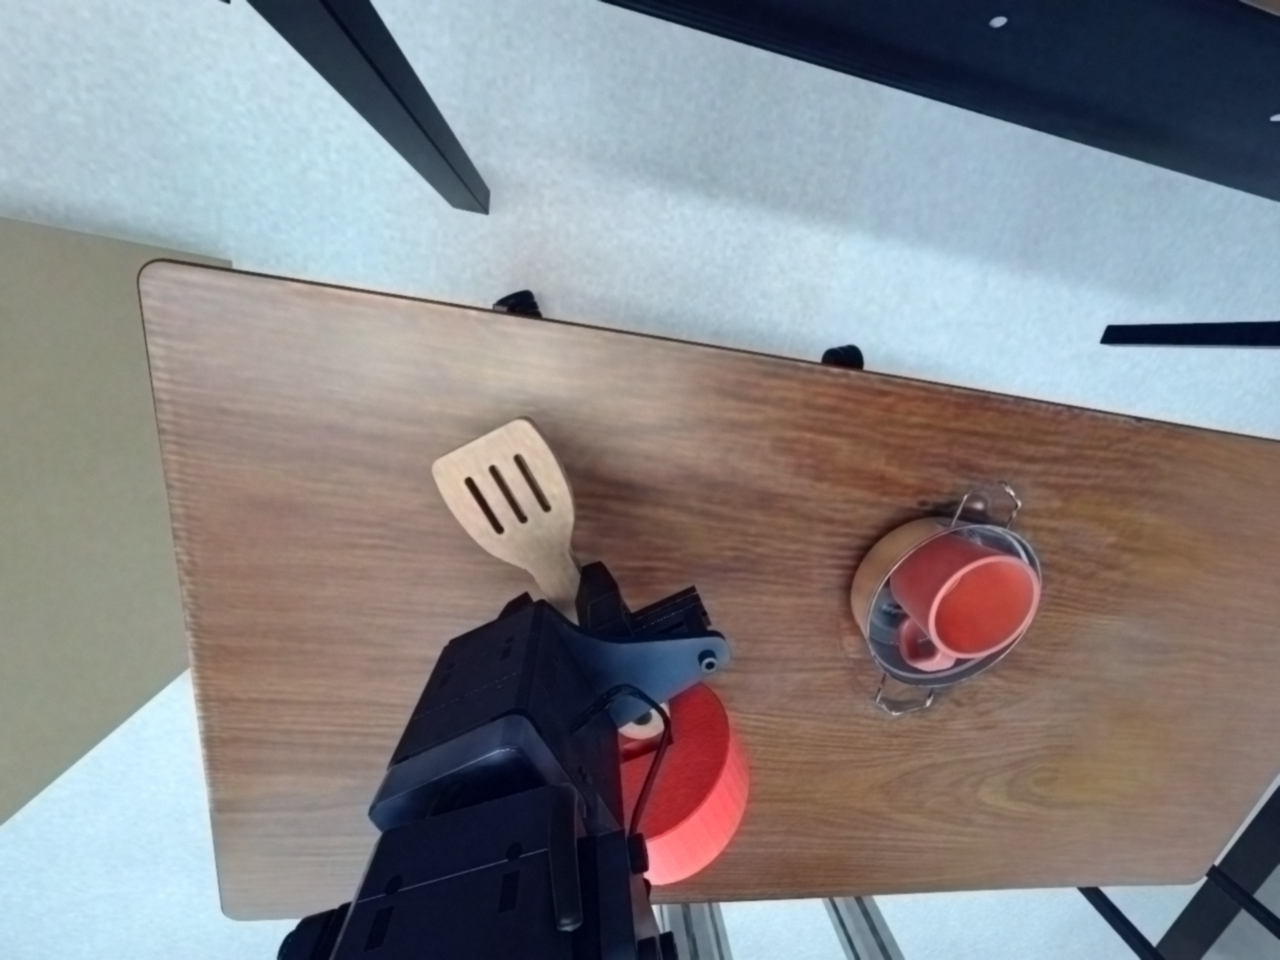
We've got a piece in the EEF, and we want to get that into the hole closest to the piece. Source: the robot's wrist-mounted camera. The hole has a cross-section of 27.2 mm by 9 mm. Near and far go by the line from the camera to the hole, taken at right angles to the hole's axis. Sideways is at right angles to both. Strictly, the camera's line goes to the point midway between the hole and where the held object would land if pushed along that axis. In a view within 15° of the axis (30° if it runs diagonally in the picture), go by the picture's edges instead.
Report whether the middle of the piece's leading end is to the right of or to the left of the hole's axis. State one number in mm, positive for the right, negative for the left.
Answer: 6

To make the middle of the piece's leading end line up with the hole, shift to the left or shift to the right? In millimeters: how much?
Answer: 6 mm left

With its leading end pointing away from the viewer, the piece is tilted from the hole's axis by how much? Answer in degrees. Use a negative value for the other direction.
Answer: -0.7

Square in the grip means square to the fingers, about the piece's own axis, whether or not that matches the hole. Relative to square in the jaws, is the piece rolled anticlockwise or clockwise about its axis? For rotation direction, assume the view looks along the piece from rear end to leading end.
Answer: clockwise

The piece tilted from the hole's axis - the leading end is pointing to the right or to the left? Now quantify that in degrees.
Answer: 0.9° right
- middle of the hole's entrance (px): (645, 745)
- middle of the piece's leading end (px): (652, 730)
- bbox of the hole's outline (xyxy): [618, 726, 673, 765]
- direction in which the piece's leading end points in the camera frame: [0.41, 0.85, 0.32]
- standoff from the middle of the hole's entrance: 5 mm
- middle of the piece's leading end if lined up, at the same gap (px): (641, 738)
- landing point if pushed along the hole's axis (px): (656, 737)
